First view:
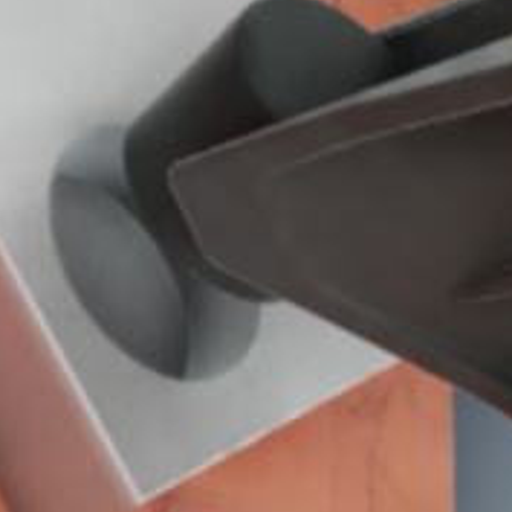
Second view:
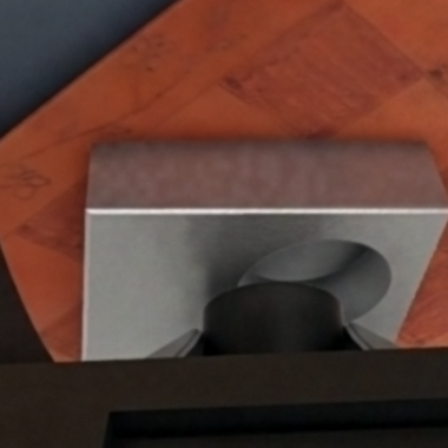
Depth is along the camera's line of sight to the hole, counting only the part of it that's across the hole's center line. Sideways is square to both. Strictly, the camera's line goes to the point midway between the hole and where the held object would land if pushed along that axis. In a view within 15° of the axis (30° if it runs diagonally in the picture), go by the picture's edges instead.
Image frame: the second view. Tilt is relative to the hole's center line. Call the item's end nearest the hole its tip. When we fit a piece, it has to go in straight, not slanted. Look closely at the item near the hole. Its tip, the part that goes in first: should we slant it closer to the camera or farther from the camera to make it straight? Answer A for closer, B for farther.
B
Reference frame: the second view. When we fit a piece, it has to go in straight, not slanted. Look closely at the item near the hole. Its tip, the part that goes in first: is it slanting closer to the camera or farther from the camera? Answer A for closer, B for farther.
A
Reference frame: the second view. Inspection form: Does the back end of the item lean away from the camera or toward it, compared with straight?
The back end leans 8° away from the camera.
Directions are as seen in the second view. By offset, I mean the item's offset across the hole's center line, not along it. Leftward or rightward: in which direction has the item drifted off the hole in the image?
Leftward
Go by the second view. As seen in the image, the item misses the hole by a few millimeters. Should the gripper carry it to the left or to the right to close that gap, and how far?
To the right, 9.3 mm
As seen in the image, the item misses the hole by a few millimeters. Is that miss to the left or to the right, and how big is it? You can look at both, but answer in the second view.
To the left, 9.3 mm
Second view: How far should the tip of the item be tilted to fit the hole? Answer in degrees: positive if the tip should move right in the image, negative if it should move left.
-6°
